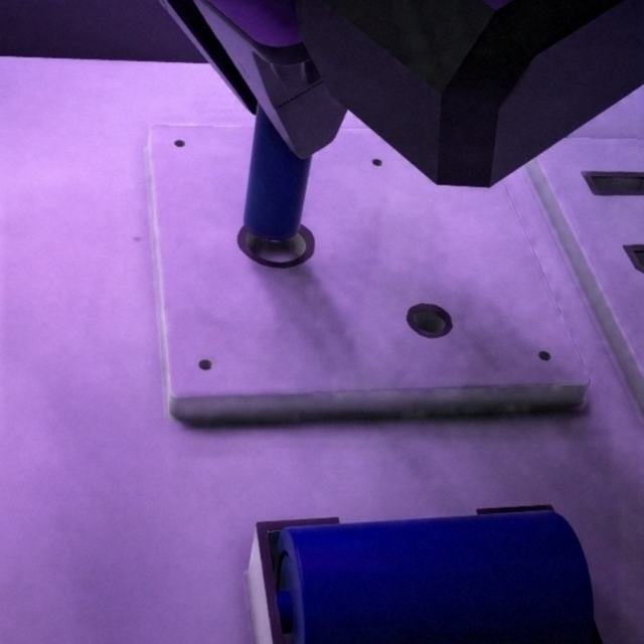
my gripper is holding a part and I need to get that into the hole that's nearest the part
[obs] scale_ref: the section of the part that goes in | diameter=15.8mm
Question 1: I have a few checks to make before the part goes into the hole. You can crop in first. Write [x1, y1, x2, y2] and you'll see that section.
[160, 130, 340, 310]
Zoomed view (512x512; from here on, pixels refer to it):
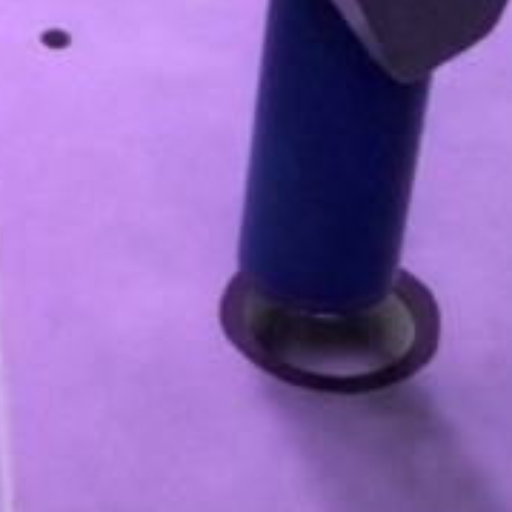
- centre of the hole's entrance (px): (330, 317)
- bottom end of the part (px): (316, 266)
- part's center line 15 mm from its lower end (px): (335, 142)
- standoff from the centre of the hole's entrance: 7.7 mm
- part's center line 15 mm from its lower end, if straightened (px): (334, 144)
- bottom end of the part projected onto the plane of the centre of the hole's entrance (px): (308, 325)
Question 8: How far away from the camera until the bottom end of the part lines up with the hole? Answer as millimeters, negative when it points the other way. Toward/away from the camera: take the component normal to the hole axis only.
1.7
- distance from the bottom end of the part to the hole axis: 2.7 mm
